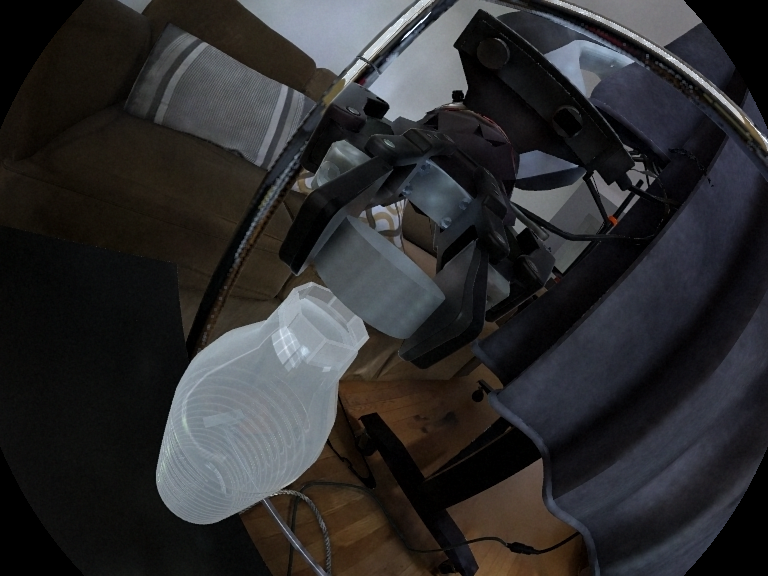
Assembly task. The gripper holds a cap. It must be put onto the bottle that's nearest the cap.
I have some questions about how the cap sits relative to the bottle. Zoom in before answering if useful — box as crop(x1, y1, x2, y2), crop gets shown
crop(270, 210, 490, 430)
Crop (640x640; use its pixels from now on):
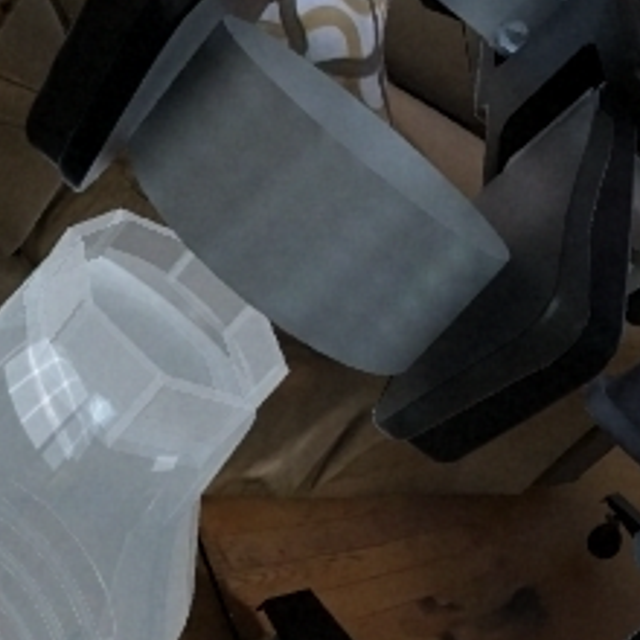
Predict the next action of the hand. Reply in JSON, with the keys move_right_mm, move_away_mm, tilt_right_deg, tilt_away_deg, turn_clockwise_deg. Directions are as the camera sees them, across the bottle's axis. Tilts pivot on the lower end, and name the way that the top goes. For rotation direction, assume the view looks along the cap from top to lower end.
{"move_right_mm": -2.9, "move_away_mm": 3.0, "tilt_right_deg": 1, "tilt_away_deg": -6, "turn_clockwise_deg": 0}
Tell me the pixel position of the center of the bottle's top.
[181, 303]
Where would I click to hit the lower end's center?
[276, 243]
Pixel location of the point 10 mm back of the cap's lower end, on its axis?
[354, 151]
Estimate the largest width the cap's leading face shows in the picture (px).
360
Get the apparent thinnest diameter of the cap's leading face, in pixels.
106
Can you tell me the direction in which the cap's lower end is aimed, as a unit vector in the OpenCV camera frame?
[-0.64, 0.74, 0.23]
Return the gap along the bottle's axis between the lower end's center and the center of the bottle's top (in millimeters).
11.9
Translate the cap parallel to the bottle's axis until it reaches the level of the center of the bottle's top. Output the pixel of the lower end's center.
[195, 337]
